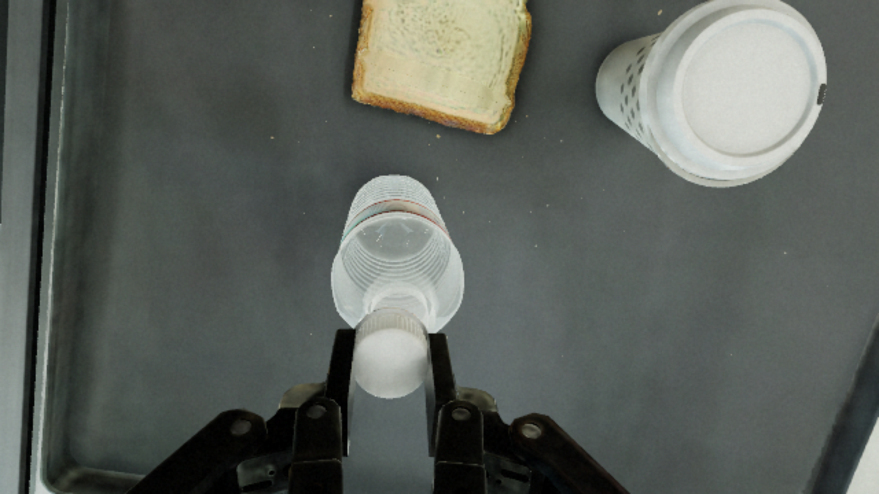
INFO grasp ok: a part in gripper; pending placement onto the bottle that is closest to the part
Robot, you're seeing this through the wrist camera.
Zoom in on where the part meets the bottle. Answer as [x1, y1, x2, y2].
[310, 260, 450, 400]
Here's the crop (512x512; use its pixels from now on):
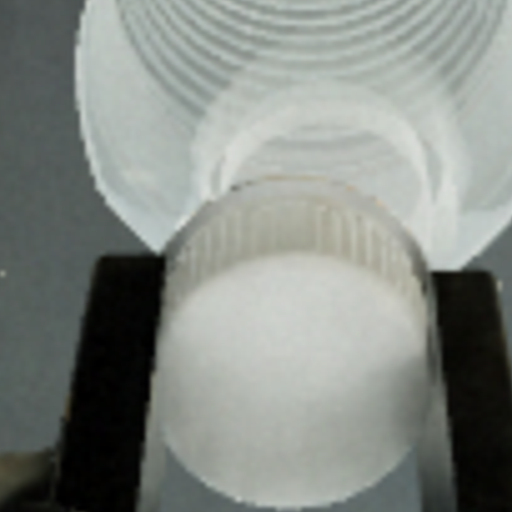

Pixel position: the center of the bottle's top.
x=326, y=224

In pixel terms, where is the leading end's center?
x=291, y=304

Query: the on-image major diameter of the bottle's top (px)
217 px

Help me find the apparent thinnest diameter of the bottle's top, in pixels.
200 px

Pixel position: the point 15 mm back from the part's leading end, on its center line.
x=293, y=380

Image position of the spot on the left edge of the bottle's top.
x=216, y=226

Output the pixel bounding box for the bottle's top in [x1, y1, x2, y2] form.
[216, 122, 434, 324]

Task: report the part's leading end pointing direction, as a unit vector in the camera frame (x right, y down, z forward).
[-0.09, -0.29, 0.95]

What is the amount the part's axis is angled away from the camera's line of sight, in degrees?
26°

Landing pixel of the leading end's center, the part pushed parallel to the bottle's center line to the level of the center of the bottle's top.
x=292, y=243

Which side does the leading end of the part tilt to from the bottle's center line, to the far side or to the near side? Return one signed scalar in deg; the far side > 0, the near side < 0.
-2

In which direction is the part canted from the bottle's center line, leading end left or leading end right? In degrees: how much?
left, 1°

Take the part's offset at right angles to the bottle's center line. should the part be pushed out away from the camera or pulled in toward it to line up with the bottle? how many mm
pulled in toward the camera, 2.0 mm

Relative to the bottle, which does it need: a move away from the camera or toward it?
toward
